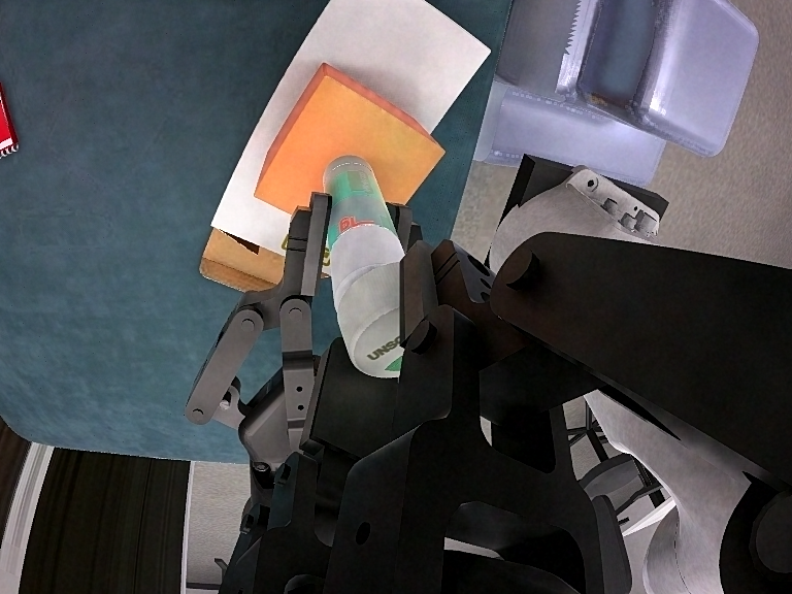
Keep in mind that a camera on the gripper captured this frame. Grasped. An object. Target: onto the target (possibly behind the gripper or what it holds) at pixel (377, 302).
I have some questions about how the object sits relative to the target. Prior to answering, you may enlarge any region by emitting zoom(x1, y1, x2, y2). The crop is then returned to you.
zoom(300, 180, 490, 370)
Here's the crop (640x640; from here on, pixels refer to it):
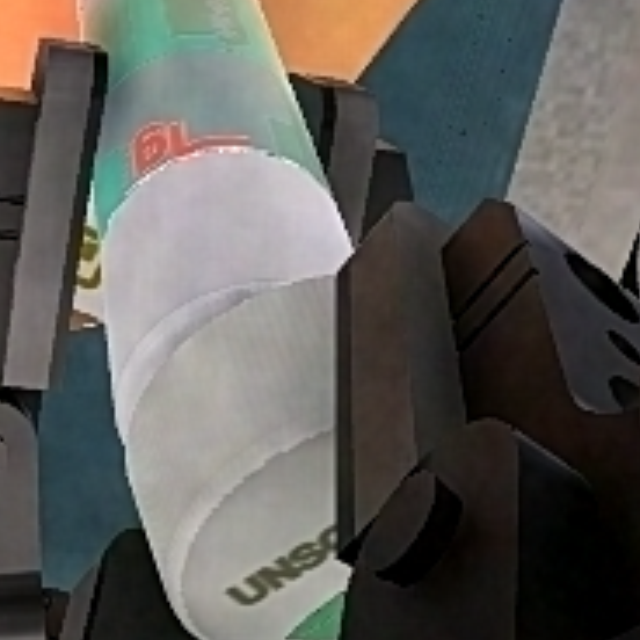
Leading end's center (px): (313, 421)
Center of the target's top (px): (259, 410)
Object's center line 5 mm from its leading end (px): (331, 465)
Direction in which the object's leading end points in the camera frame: [-0.31, -0.68, 0.67]
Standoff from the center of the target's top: 4.2 mm
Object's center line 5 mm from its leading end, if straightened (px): (323, 462)
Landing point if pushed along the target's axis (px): (304, 390)

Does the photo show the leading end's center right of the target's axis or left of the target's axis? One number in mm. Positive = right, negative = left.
4.1

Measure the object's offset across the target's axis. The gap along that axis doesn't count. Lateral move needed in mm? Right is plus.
-4.1 mm

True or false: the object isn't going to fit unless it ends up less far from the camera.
False

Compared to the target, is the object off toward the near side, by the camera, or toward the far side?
Toward the near side, 0.9 mm.

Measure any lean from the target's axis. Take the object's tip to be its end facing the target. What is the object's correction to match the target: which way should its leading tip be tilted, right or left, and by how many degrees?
Right, 7 degrees

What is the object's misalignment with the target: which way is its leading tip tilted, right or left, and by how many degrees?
Left, 7 degrees

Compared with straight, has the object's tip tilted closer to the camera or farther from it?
Closer to the camera.

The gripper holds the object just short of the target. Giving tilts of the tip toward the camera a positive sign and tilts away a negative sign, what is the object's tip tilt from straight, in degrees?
+7°
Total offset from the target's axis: 4.2 mm
